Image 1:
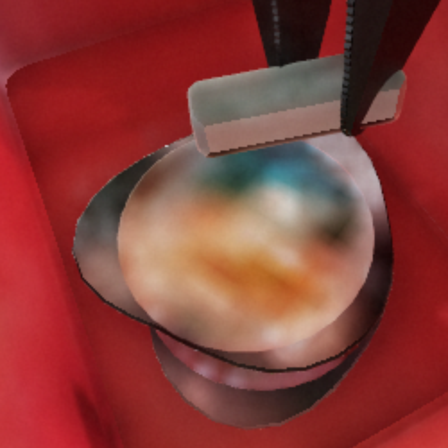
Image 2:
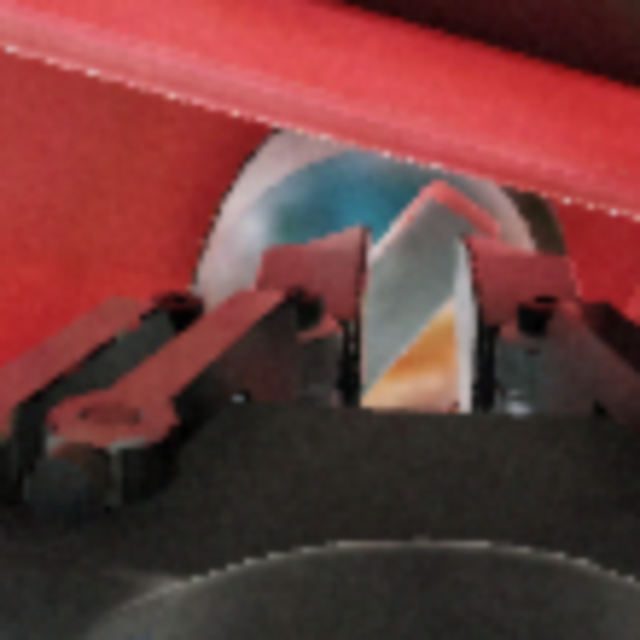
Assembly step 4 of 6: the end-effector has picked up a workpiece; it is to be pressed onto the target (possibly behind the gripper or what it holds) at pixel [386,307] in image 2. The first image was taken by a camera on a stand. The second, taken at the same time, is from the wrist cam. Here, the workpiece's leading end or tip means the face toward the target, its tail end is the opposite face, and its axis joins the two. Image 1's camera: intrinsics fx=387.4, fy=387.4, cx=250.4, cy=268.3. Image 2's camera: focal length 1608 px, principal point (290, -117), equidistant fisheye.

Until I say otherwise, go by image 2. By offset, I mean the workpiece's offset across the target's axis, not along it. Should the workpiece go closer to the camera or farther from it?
Farther

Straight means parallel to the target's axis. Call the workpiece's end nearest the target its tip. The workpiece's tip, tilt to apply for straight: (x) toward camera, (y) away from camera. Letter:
x

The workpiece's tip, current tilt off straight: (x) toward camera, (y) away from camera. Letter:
y

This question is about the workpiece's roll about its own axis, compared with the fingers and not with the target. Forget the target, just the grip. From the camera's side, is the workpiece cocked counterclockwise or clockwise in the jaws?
clockwise

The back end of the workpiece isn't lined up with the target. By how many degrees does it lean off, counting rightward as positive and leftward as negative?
-10°

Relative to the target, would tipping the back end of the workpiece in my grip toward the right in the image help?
Yes

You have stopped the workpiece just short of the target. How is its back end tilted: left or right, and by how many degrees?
Left, 10°
